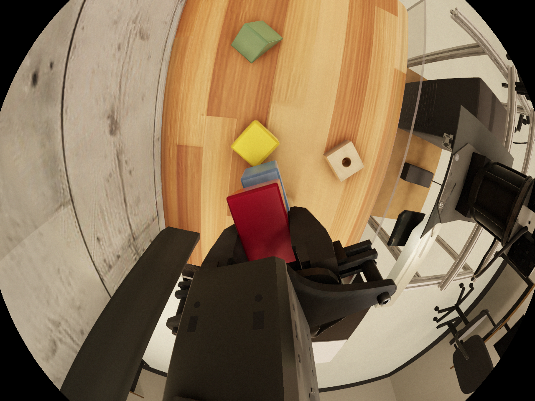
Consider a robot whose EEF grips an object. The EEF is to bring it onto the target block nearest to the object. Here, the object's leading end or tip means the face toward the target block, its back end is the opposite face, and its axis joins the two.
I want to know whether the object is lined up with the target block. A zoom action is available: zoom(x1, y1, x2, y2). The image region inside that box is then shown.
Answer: zoom(170, 120, 330, 280)
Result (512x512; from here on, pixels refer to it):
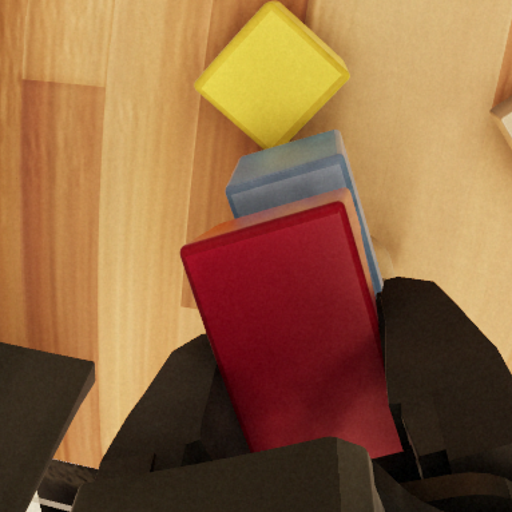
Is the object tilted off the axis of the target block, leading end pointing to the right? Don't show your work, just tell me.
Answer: yes
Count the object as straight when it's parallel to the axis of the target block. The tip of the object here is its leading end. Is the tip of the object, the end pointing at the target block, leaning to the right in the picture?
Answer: Yes
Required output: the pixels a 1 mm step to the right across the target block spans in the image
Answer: 4.3
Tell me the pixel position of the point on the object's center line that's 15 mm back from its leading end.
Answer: (316,363)
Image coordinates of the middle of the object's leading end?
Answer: (322,337)
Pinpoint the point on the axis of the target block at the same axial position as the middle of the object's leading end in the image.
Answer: (321,317)
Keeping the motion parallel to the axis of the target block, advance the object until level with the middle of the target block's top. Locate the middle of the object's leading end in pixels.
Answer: (322,310)
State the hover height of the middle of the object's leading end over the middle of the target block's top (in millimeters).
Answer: 12.4
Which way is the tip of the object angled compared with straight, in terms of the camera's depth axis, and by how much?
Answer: Away from the camera, 12°
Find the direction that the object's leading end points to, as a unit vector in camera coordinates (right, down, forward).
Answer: [0.09, -0.21, 0.97]
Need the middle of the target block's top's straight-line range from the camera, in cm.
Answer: 14.4 cm
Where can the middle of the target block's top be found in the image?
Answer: (321,291)
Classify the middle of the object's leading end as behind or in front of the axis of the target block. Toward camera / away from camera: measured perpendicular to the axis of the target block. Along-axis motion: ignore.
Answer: behind
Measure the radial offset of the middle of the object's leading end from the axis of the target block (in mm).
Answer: 5.0
